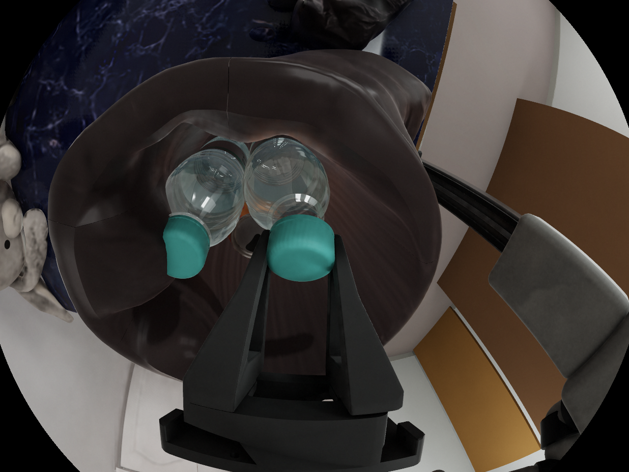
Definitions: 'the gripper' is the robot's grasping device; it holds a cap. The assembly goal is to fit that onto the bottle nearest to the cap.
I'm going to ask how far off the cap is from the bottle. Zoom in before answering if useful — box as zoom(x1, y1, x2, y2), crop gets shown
zoom(230, 160, 370, 300)
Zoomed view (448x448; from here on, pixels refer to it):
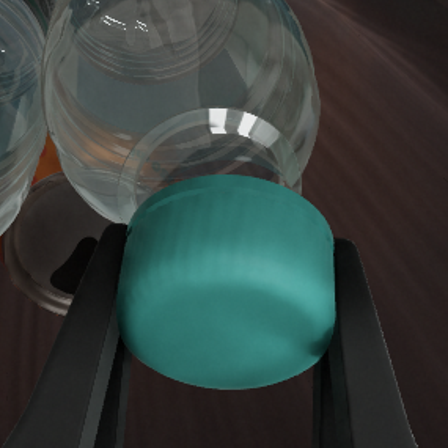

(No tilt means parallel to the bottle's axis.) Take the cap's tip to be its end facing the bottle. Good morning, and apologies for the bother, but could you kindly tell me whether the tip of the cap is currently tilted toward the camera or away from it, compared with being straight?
Toward

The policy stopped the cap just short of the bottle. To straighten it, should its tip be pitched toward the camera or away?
Its tip should be pitched away from the camera.

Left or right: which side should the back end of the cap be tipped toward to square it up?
Right

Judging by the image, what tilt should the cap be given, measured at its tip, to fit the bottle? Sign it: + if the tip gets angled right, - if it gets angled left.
-16°
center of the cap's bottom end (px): [229, 248]
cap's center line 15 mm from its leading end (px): [224, 331]
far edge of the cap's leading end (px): [254, 308]
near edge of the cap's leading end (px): [198, 174]
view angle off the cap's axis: 50°
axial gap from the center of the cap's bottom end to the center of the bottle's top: 17.1 mm
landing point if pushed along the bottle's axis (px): [212, 194]
